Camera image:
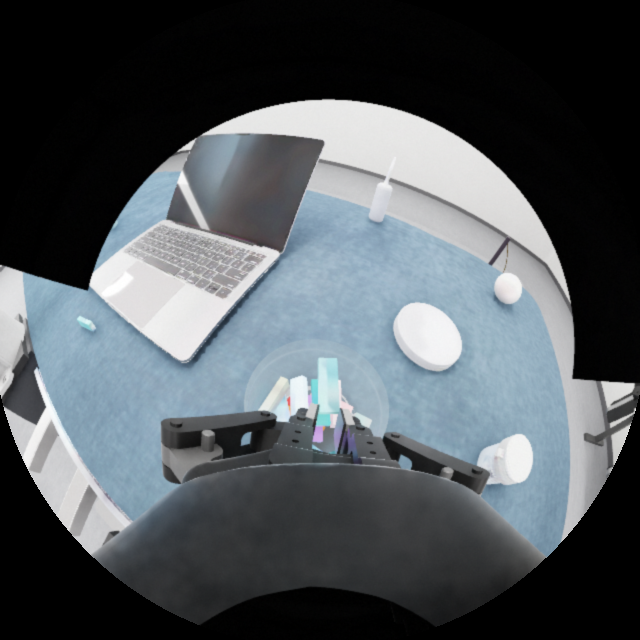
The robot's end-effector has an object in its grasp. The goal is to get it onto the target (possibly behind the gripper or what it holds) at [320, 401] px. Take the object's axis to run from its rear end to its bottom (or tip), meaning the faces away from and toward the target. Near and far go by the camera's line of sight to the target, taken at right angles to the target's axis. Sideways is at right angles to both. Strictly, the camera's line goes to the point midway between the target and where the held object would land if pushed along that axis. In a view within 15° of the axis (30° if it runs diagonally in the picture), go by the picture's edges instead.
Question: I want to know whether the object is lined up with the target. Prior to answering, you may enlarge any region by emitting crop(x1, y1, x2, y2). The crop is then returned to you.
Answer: crop(260, 320, 380, 440)
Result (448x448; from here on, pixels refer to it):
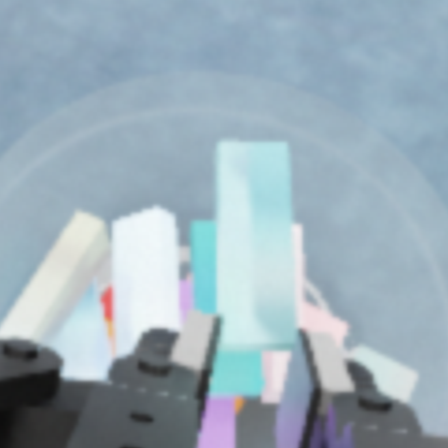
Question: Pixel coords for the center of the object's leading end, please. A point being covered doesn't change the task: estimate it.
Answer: (252, 250)
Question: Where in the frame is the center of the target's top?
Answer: (227, 303)
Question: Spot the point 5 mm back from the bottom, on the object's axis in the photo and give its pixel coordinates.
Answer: (255, 242)
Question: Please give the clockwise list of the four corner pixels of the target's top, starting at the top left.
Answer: (191, 220), (252, 220), (266, 390), (199, 392)
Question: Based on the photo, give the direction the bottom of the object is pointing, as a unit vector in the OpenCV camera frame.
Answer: [-0.10, 0.55, 0.83]
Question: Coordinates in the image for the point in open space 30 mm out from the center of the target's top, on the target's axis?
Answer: (248, 257)
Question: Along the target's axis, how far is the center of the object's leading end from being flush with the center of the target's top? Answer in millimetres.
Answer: Can't tell exactly at this size: roughly 16 to 36 mm. A closer look would settle it.
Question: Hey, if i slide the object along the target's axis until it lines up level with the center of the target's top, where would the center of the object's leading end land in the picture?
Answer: (231, 295)
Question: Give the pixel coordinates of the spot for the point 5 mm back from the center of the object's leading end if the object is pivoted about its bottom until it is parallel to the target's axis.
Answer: (256, 240)
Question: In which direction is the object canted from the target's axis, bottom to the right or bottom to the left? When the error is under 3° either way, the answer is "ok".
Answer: ok
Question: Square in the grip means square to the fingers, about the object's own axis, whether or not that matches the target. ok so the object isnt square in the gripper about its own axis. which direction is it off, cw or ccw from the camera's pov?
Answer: ccw
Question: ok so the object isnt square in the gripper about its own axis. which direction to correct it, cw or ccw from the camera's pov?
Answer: cw
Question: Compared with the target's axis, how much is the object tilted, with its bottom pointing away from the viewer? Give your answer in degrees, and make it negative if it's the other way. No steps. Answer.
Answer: 5.6
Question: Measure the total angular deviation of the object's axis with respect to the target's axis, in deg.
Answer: 5.6°
